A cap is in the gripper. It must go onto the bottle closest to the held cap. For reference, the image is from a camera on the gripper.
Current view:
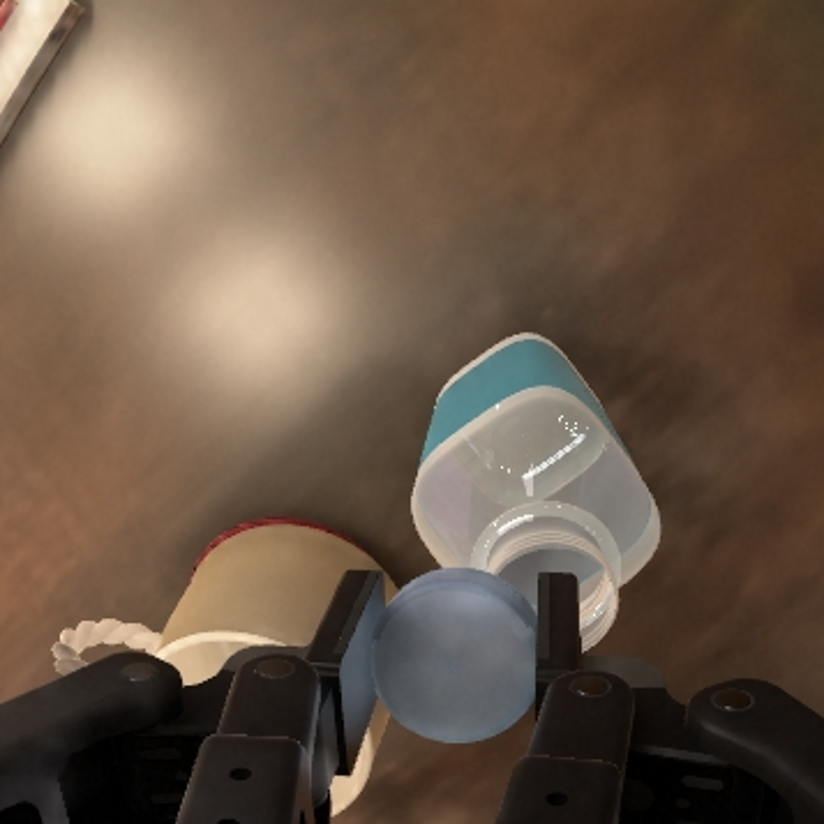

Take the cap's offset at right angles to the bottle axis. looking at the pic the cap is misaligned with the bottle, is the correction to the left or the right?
to the right
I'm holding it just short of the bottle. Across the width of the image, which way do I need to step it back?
To the right.
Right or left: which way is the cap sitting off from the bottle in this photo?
left
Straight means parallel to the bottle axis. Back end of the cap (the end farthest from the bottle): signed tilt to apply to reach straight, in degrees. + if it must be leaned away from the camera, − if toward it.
16°
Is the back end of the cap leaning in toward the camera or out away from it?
toward
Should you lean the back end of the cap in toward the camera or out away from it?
away
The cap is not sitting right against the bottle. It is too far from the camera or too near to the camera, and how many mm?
Too far from the camera, by 3.8 mm.
